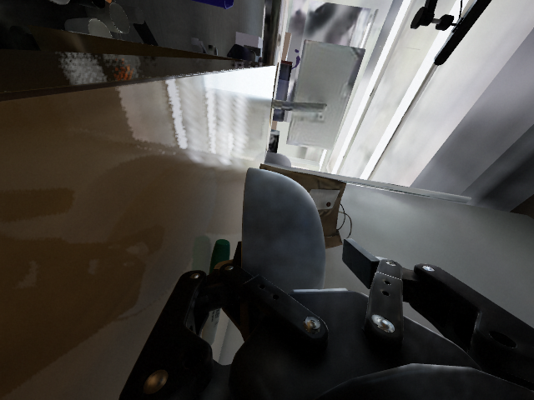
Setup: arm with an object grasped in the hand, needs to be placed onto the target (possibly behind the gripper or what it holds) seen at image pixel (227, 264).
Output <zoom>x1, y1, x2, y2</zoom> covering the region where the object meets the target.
<zoom>180, 110, 470, 400</zoom>
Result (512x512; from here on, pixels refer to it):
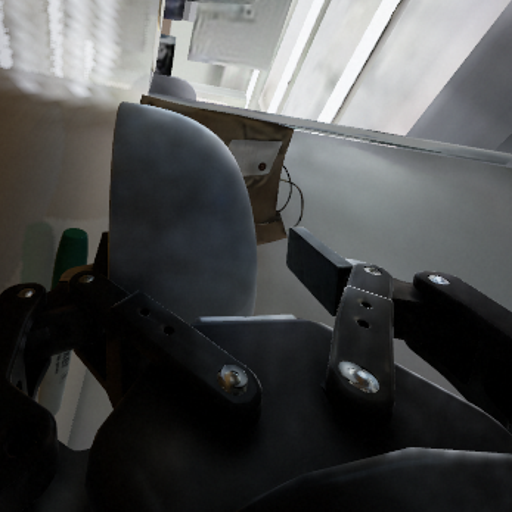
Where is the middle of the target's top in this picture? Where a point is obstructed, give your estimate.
x=84, y=273
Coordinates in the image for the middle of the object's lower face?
x=123, y=239
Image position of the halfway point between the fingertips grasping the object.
x=199, y=237
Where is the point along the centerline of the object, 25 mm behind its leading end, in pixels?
x=162, y=239
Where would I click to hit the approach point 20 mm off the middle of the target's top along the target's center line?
x=115, y=278
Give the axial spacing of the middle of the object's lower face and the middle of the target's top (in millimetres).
20.9
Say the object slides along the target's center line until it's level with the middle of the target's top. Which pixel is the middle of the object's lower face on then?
x=92, y=233
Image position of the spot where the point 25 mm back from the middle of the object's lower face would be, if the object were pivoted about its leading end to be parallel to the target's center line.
x=162, y=246
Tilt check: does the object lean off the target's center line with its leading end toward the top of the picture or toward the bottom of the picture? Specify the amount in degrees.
11° down
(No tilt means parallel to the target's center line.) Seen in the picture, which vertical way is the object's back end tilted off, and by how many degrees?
Up, 11°
